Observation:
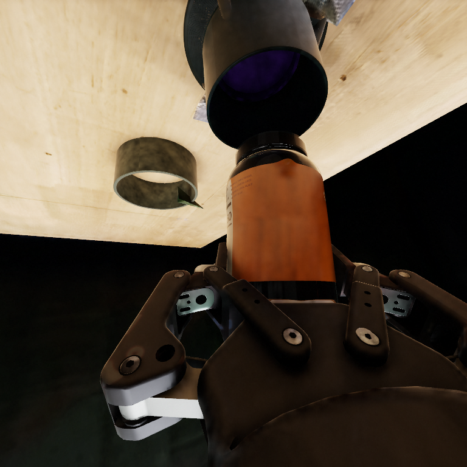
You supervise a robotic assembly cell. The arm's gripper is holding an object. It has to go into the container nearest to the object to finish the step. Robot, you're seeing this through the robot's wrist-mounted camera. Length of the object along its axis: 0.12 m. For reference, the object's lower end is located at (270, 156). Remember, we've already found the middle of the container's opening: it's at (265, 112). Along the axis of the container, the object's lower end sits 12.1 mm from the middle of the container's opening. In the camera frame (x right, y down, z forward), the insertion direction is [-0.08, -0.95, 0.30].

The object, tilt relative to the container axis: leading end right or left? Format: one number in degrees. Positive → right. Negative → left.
+5
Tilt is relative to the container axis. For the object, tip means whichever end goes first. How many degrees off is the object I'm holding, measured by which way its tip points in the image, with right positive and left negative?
5°
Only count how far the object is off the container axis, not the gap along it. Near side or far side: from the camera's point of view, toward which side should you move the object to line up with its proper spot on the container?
Near side
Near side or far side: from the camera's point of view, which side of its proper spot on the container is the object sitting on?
Far side
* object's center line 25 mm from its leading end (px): (272, 184)
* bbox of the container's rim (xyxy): [209, 50, 325, 150]
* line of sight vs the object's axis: 55°
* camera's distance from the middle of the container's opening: 16.9 cm
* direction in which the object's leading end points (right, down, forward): [0.00, -0.96, 0.27]
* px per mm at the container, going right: 1.5
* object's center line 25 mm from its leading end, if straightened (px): (274, 183)
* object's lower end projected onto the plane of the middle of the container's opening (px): (268, 143)
